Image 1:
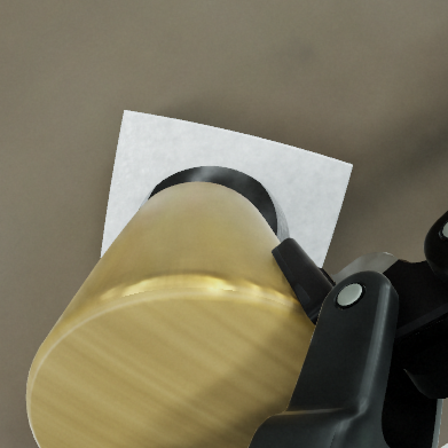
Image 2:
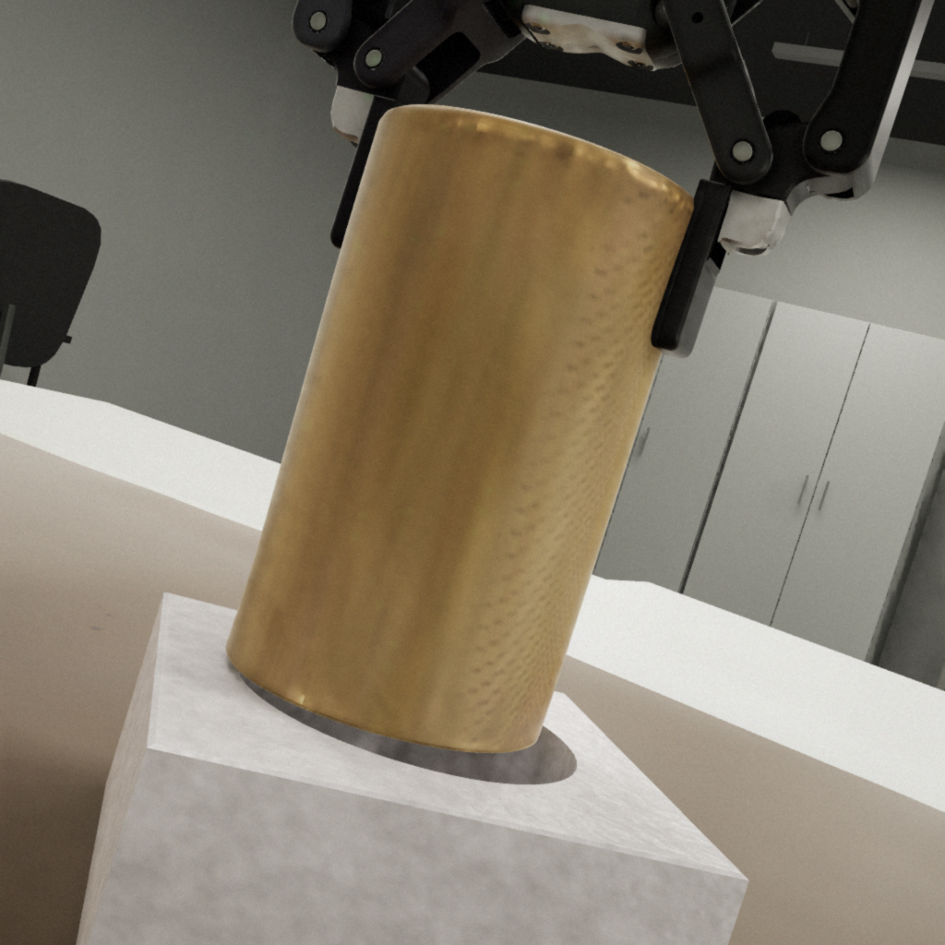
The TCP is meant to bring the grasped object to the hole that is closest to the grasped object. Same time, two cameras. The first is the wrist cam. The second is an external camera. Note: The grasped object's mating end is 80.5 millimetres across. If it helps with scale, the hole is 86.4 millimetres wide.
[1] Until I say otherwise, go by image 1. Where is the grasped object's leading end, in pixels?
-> (198, 254)

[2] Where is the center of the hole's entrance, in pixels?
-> (210, 245)

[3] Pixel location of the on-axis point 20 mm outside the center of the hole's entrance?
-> (211, 257)

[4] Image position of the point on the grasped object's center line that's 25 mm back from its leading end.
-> (198, 271)

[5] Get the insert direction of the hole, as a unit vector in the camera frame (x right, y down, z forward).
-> [0.04, -0.35, 0.94]

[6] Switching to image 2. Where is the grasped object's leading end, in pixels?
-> (382, 689)

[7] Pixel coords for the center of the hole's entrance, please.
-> (408, 707)

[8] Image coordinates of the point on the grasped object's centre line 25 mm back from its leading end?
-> (412, 592)

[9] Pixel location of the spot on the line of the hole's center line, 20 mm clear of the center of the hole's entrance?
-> (432, 629)

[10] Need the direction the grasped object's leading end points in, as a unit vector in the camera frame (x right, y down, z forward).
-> [-0.30, 0.95, 0.07]

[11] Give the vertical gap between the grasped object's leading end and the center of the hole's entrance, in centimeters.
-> 0.15

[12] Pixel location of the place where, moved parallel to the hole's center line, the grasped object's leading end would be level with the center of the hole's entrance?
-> (380, 695)

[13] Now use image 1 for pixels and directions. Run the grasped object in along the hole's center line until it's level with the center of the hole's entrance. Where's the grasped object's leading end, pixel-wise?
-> (198, 253)

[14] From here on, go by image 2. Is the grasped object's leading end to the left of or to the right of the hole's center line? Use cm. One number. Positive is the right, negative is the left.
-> -0.74

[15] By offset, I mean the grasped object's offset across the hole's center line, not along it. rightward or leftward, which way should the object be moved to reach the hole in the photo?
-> rightward

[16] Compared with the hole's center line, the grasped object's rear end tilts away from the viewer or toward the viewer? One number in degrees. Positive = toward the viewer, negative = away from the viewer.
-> 1

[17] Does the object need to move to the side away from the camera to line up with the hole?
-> No

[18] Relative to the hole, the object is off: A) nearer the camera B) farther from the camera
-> B

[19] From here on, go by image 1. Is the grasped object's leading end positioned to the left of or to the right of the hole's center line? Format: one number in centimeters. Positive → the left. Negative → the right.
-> 0.65

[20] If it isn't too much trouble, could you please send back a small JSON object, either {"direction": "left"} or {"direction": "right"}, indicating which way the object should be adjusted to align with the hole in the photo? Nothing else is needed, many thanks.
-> {"direction": "right"}
